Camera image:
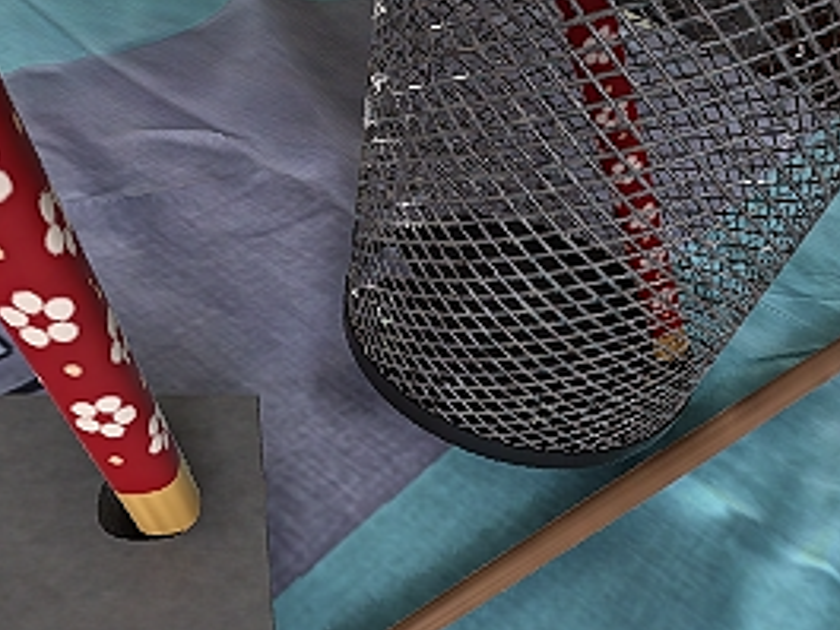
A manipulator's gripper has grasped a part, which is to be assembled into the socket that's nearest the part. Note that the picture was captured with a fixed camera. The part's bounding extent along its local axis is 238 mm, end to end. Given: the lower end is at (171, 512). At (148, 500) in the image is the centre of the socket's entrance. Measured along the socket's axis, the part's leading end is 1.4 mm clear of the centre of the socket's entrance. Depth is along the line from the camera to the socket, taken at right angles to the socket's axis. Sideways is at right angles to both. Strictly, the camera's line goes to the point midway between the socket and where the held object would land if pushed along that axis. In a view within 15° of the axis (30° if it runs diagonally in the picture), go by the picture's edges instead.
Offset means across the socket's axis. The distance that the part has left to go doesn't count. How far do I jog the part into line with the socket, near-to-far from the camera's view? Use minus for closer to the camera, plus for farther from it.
+3.5 mm
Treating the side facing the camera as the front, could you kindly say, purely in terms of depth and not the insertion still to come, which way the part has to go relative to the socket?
Toward the back
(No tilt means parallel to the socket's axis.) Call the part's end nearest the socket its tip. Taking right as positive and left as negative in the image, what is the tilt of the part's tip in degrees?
11°
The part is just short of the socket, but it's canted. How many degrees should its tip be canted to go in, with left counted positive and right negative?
+11°
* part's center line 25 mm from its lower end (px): (79, 352)
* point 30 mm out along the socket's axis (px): (93, 291)
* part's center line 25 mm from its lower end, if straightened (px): (136, 349)
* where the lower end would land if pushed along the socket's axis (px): (172, 519)
